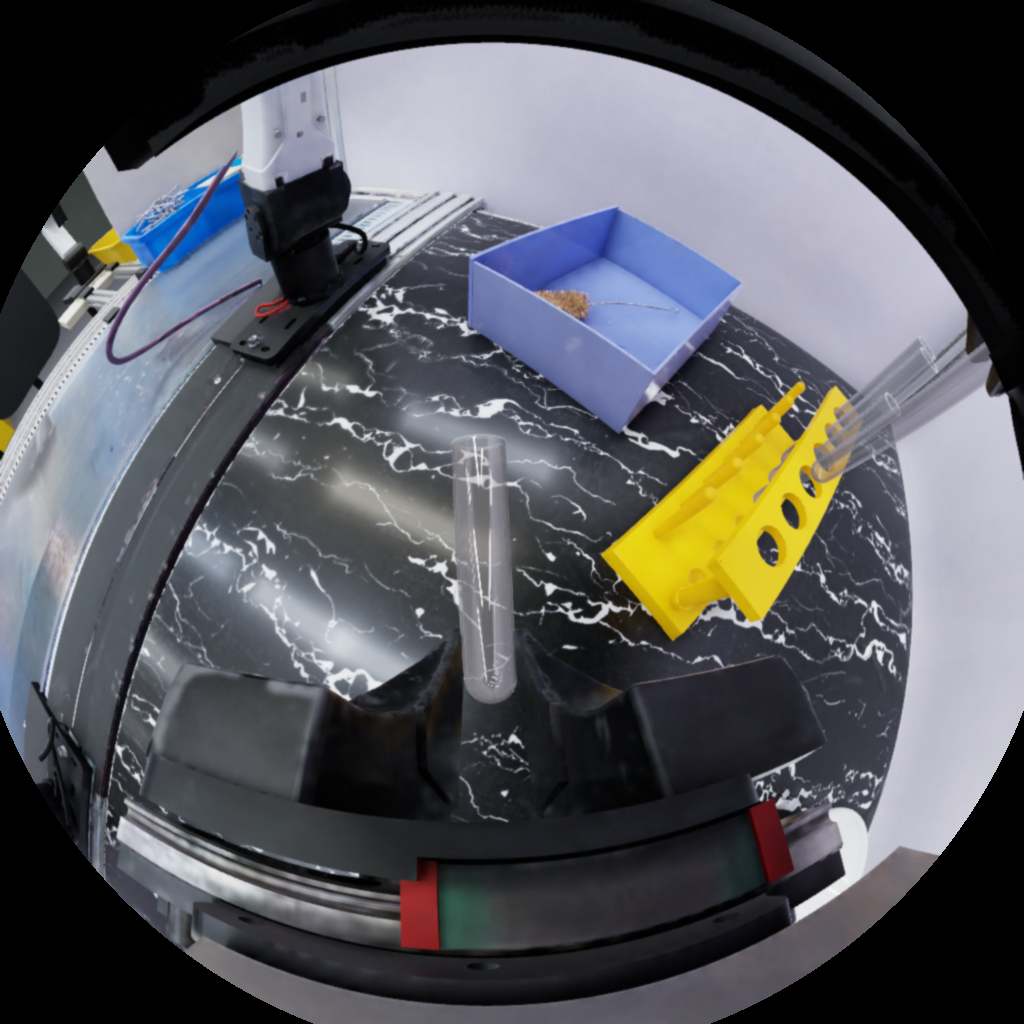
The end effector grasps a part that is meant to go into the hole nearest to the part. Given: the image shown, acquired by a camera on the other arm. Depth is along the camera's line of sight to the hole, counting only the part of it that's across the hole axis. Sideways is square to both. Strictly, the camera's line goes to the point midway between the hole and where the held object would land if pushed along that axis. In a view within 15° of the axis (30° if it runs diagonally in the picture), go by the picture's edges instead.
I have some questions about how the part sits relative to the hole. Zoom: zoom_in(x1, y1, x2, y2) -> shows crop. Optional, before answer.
zoom_in(790, 420, 890, 520)
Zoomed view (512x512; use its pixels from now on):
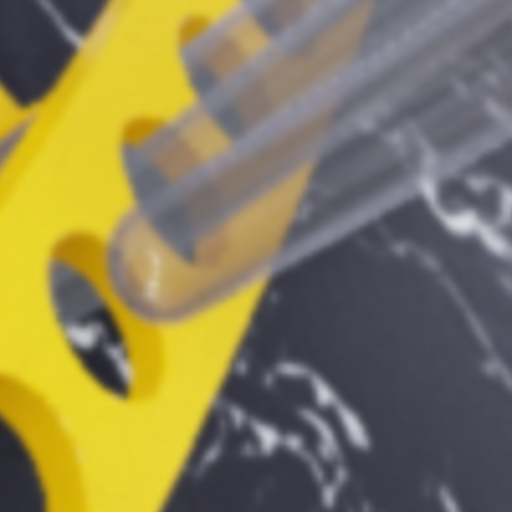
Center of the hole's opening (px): (109, 314)
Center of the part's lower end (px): (120, 285)
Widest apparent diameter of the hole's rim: 182 px
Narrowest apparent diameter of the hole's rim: 94 px
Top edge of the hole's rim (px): (65, 234)
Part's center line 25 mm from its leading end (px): (270, 199)
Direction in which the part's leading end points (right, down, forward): [-0.16, 0.32, 0.93]
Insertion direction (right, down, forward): [-0.09, 0.36, 0.93]
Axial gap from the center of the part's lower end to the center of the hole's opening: 2 mm
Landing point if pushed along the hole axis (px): (111, 291)
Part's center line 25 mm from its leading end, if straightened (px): (259, 189)
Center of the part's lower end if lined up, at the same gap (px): (119, 308)

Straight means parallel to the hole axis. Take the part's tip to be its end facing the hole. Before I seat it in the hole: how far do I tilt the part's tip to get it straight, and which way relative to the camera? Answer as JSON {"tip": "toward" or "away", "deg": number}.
{"tip": "away", "deg": 3}

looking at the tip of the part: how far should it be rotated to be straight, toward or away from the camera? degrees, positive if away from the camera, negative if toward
+3°

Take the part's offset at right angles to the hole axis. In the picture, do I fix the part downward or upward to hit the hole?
Fix it downward in the picture.

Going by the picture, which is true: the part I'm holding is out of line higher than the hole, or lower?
higher

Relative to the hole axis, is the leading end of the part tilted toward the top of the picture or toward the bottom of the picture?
Up

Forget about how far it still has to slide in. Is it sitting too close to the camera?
No
